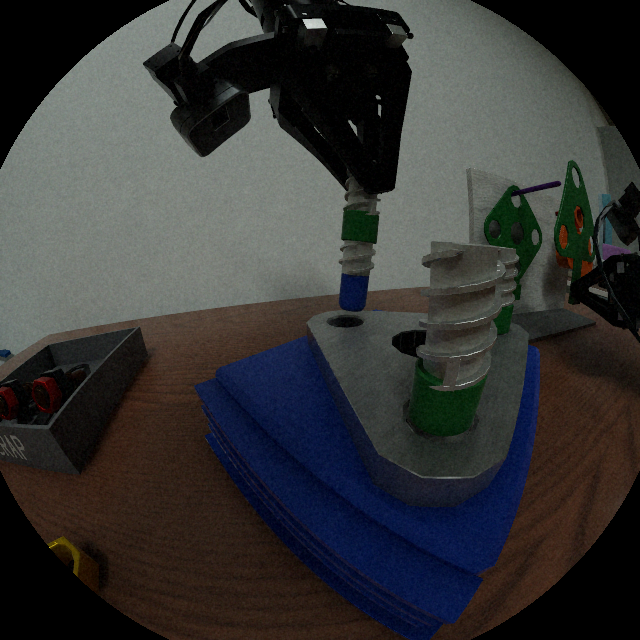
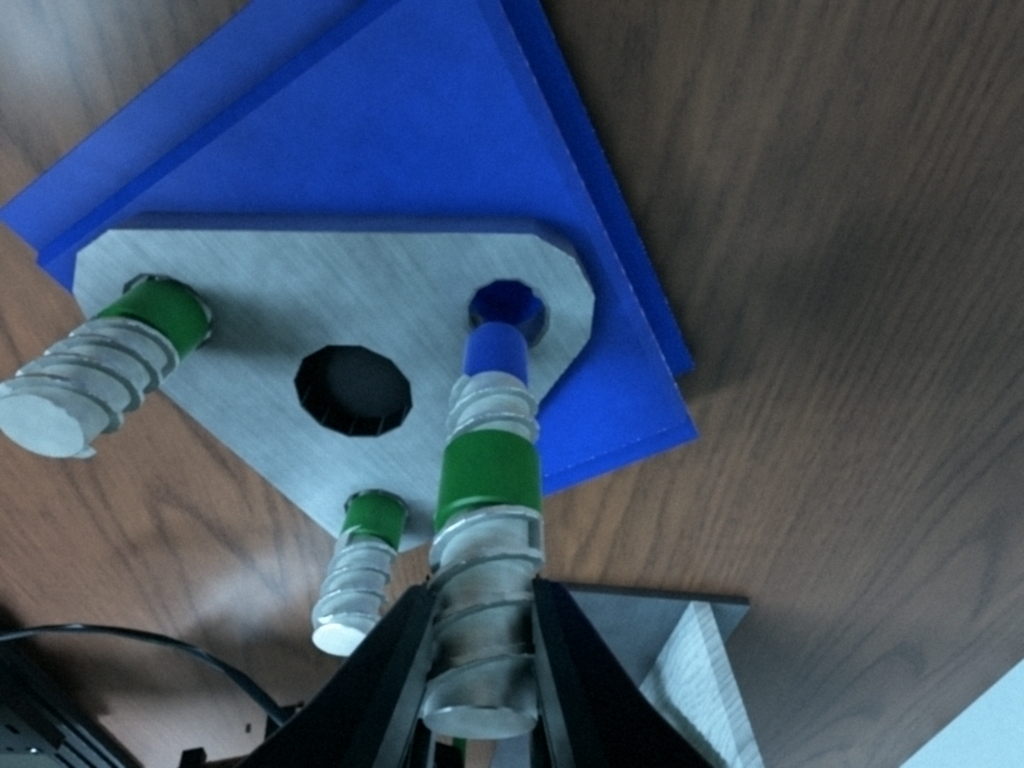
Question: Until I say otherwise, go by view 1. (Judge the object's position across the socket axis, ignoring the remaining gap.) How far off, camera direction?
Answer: 2 mm too close to the camera.
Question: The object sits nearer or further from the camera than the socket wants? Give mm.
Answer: Nearer, 2 mm.
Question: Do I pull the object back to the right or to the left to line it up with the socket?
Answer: left
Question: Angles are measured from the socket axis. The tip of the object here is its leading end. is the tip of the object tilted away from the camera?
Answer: no
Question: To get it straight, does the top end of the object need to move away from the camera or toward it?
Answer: Toward
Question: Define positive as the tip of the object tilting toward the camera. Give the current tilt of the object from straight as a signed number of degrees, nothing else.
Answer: 2.3
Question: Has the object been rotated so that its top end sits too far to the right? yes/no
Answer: yes
